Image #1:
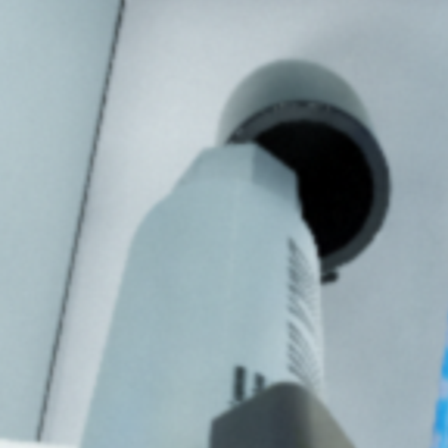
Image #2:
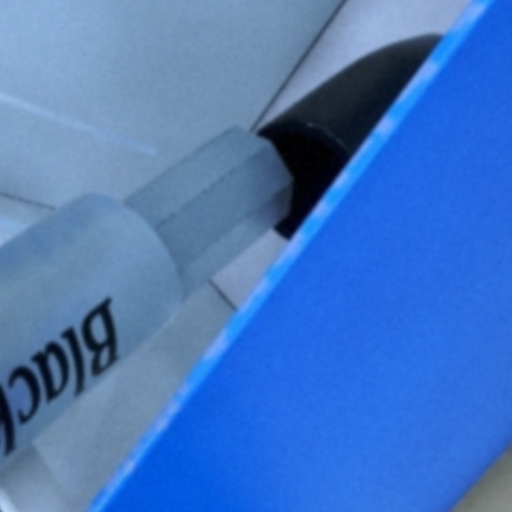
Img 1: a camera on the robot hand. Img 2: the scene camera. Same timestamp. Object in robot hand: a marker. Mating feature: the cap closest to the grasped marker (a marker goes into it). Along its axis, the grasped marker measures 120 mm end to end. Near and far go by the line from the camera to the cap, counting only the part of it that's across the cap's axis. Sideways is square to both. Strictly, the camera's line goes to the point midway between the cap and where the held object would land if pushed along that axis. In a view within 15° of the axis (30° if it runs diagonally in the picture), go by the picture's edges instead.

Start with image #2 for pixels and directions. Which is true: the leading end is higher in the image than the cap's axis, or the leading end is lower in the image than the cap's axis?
higher
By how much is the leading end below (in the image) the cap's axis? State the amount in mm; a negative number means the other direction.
-6.6
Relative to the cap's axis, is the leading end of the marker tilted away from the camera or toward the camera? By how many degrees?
2.8° toward
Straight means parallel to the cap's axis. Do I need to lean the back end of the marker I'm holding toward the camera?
Yes.
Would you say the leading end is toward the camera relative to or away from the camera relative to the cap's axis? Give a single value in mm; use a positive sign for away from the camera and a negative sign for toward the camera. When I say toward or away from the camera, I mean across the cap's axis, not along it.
4.6
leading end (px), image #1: [237, 205]
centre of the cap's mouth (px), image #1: [302, 190]
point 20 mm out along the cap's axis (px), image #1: [308, 233]
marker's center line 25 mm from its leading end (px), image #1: [230, 271]
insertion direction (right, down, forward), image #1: [-0.04, -0.22, 0.98]
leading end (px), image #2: [249, 176]
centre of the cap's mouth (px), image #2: [304, 188]
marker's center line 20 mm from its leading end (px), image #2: [166, 240]
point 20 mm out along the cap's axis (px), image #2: [231, 251]
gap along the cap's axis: 2.8 mm
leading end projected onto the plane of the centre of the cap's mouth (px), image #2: [259, 168]
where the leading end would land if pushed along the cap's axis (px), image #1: [237, 200]
